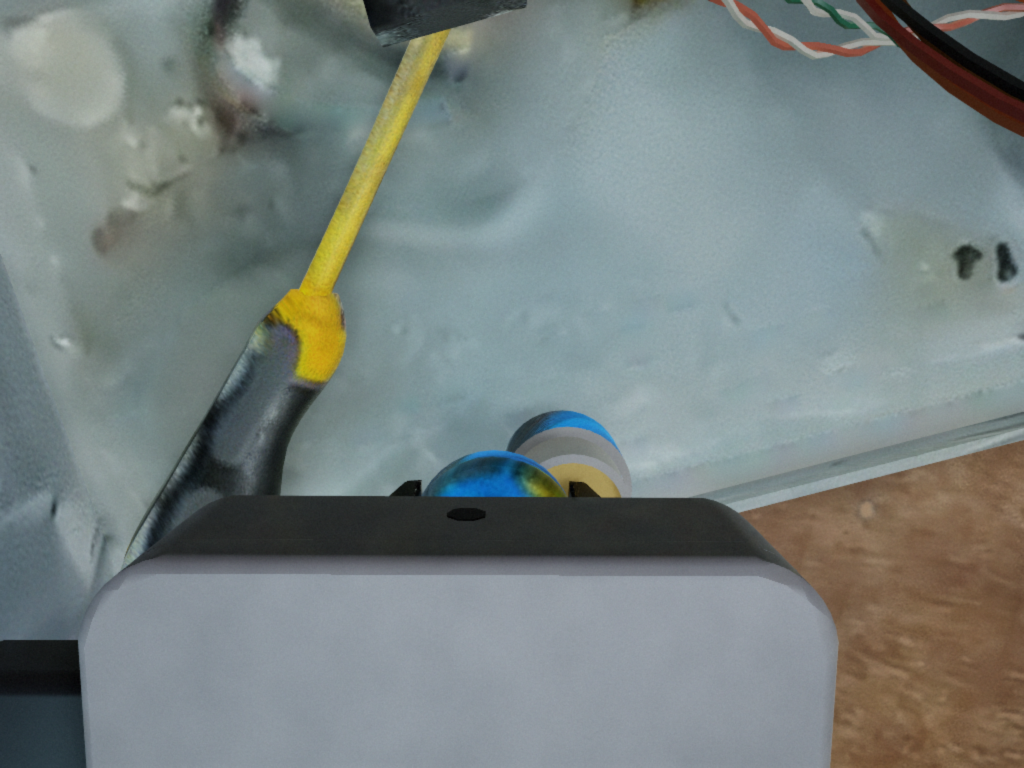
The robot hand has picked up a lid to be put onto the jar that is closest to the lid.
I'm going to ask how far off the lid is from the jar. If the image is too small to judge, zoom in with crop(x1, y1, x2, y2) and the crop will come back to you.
crop(350, 340, 750, 740)
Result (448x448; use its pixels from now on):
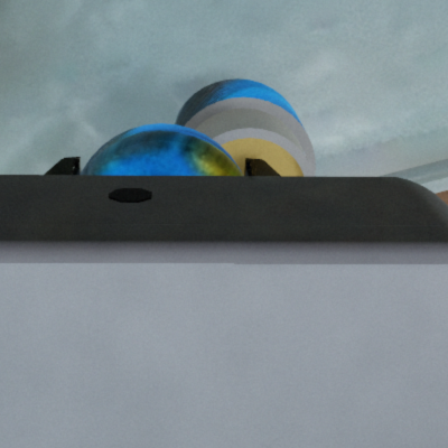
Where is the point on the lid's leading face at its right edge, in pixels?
(250,202)
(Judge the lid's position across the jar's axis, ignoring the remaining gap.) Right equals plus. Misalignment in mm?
-17.0 mm
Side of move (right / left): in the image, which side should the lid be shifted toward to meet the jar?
Right
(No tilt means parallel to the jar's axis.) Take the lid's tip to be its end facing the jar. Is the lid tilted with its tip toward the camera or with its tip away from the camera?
It's tilted 9° with its tip away from the camera.
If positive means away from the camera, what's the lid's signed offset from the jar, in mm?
-2.0 mm
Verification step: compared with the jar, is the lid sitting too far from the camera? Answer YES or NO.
NO
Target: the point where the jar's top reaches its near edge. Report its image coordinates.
(242,127)
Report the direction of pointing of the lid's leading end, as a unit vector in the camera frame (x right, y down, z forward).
[-0.02, -0.01, 1.00]
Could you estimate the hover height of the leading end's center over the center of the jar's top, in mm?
10.9 mm
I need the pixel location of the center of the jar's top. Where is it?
(248,194)
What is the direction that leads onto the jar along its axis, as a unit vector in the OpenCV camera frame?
[-0.01, -0.17, 0.99]
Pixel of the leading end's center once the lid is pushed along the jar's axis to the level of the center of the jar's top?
(162,193)
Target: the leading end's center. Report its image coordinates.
(161,212)
